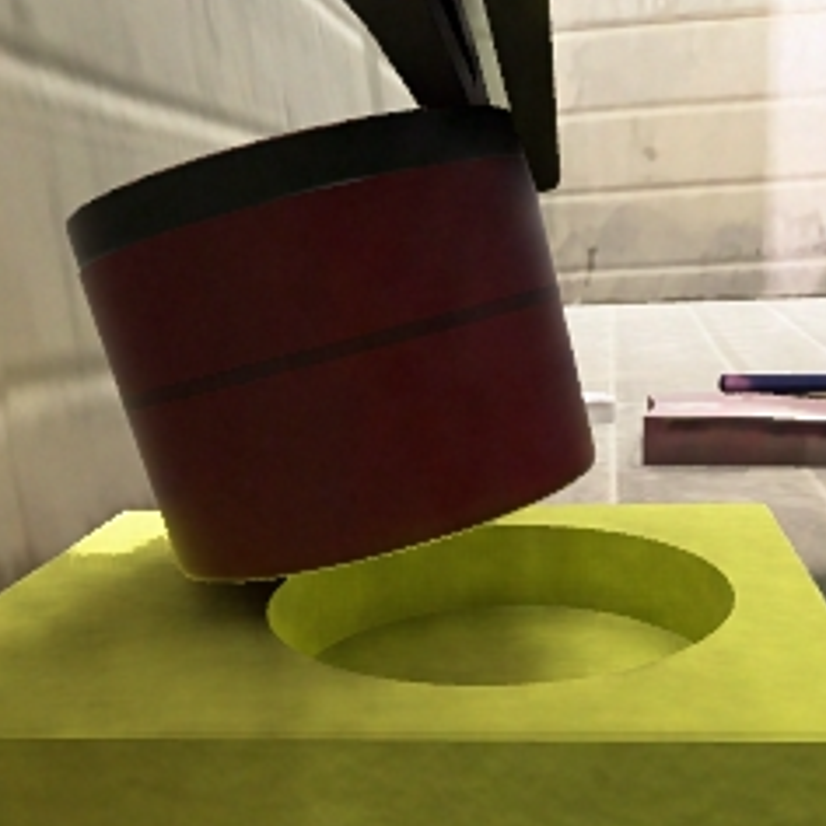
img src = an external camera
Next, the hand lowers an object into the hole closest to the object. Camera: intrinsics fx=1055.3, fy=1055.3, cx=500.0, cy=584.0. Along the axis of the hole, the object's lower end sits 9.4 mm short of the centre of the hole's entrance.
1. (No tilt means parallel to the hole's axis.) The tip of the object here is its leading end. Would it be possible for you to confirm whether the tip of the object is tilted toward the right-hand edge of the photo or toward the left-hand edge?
It is tilted toward the right-hand edge.
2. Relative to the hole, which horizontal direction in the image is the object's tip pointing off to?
Right
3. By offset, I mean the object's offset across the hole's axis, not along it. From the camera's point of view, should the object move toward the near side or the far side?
Toward the near side.
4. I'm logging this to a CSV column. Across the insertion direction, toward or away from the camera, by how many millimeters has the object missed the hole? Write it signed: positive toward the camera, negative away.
-12.5
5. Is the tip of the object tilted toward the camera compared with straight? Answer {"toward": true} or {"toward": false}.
{"toward": true}
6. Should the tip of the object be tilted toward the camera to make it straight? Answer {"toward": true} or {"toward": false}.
{"toward": false}
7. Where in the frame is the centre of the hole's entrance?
[500, 589]
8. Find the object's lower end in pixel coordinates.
[391, 511]
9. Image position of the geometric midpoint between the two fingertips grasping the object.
[521, 182]
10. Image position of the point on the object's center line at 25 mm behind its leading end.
[346, 352]
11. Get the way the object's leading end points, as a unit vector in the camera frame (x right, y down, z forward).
[0.24, 0.94, 0.26]
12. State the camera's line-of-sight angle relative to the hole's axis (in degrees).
70.4
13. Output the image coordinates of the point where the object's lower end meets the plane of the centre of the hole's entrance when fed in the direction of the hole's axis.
[395, 568]
